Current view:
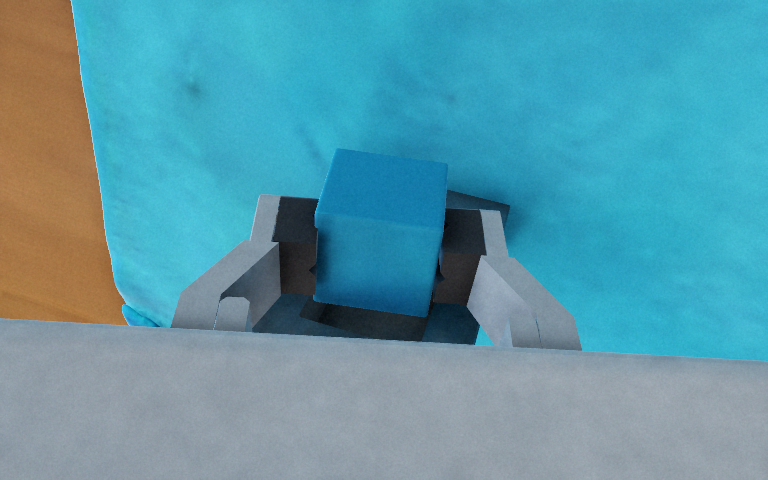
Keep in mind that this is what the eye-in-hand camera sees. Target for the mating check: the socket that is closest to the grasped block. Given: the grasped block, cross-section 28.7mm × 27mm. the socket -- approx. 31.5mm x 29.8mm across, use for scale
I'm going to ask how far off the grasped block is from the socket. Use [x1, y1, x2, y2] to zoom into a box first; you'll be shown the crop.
[200, 130, 480, 410]
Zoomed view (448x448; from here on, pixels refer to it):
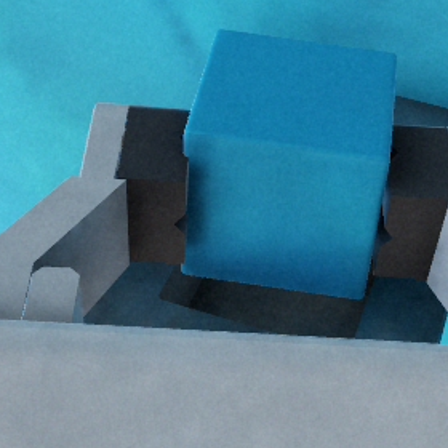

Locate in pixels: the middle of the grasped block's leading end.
(282, 229)

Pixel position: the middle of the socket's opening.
(279, 262)

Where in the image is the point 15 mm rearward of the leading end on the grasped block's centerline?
(289, 160)

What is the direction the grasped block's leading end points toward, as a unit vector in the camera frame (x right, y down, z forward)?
[-0.09, 0.75, 0.66]

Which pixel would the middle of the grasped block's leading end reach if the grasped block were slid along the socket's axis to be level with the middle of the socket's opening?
(279, 254)

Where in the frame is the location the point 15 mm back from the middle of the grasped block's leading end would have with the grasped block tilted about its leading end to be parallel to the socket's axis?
(290, 159)

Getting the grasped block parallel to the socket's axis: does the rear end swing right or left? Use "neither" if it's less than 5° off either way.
neither

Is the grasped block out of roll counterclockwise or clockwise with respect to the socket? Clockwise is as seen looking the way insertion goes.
counterclockwise

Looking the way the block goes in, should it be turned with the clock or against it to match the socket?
With it

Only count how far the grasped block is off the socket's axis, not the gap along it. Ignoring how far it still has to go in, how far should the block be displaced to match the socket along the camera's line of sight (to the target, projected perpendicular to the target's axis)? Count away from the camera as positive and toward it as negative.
-1.9 mm

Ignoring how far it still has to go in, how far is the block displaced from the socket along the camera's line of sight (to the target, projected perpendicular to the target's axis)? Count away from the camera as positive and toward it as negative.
+1.9 mm

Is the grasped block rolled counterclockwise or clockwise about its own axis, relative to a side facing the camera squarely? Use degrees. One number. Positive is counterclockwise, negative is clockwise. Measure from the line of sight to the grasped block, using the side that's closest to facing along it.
-3

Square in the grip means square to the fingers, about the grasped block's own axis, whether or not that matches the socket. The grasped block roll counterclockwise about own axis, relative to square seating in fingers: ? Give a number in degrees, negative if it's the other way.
-7
